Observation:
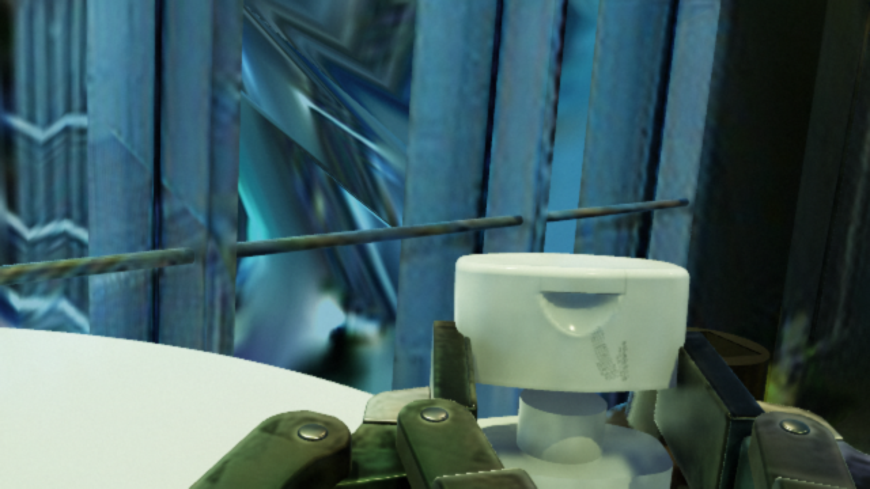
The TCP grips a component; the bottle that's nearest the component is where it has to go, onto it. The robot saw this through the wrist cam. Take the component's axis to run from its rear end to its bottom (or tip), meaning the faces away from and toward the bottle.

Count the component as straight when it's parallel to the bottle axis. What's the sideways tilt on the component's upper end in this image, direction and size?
Left, 2°
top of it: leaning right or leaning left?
left
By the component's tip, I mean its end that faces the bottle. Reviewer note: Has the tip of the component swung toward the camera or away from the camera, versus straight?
The tip has swung 5° toward the camera.
